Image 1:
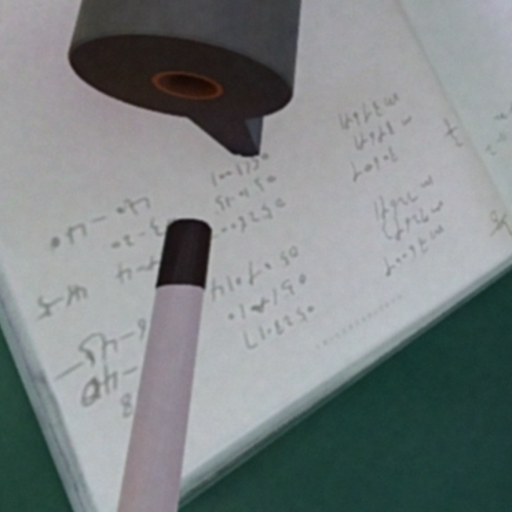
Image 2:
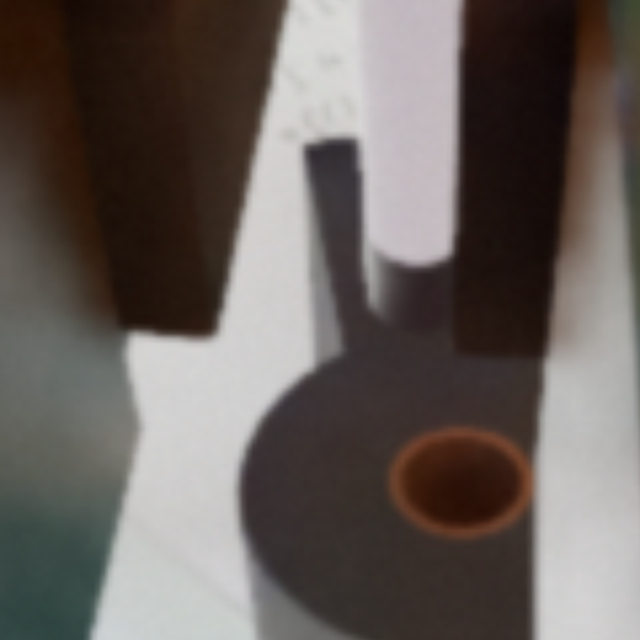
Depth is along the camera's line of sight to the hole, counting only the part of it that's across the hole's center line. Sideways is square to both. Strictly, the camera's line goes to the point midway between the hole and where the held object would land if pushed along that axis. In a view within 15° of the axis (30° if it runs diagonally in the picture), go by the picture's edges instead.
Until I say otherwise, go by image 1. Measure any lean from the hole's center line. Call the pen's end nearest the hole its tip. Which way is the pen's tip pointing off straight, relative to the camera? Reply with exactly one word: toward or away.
away
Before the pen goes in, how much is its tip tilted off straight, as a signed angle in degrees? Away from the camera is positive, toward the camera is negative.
+13°
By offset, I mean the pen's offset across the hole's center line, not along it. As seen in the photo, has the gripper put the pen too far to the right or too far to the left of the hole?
It has put it too far to the right.
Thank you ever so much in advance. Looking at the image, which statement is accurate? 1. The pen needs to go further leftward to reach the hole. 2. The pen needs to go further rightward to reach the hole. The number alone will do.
1
